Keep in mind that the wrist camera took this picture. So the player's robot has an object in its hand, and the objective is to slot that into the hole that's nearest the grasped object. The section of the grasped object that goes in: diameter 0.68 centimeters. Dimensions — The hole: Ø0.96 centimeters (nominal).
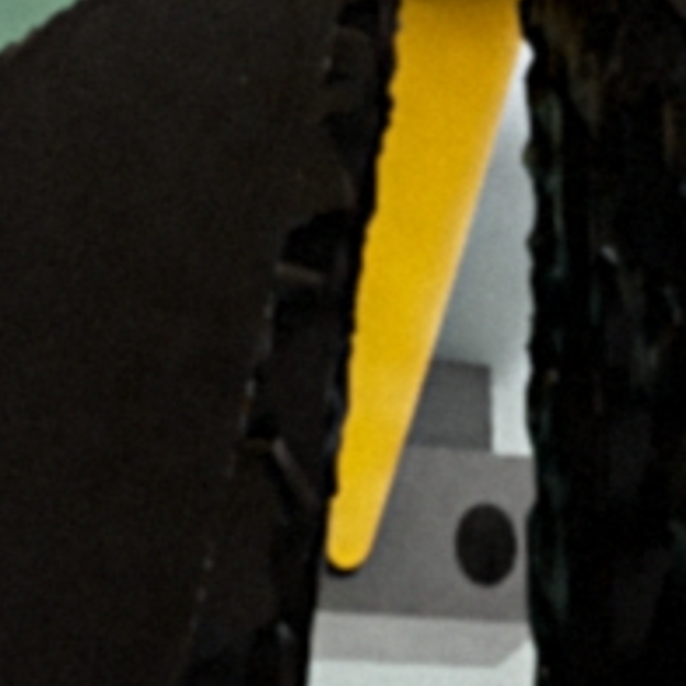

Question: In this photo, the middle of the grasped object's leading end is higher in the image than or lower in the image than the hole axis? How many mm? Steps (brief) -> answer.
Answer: Leading end at (348, 537), hole at (340, 535)
Gap along the axis ≈ 12.4 mm
Pushed straight in, it lands at (336, 557)
Its miss has a component of 23.0 px down in the image
Scale that way ≈ 9.0 px/mm
Offset = 23.0 / 9.0 = 2.6 mm
Answer: 2.6 mm lower
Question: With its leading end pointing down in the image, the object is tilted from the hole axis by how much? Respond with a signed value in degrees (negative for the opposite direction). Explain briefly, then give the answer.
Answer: Leading end at (348, 537)
50 mm back along its center line: (372, 413)
If it were straight, that would be at (410, 434)
The difference has a component of 18.9 px up in the image
At about 10.72 px/mm, that's 18.9 / 10.72 = 1.8 mm
Its tail end leans asin(1.8 / 50) = 2° that way, so its leading end points down in the image
Answer: 2
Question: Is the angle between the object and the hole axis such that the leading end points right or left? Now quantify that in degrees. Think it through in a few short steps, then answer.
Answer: Leading end at (348, 537)
50 mm back along its center line: (372, 413)
If it were straight, that would be at (410, 434)
The difference has a component of 38.8 px left
At about 8.75 px/mm, that's 38.8 / 8.75 = 4.4 mm
Its tail end leans asin(4.4 / 50) = 5° that way, so its leading end points right
Answer: 5 deg right
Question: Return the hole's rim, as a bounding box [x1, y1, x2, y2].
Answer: [306, 493, 373, 578]
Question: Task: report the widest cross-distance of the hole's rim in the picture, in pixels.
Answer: 86
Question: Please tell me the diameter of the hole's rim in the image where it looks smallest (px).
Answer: 66
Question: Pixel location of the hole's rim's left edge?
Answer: (307, 533)
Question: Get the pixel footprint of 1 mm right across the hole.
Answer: 6.9
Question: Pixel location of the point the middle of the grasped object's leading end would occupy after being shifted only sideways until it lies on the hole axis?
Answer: (352, 514)
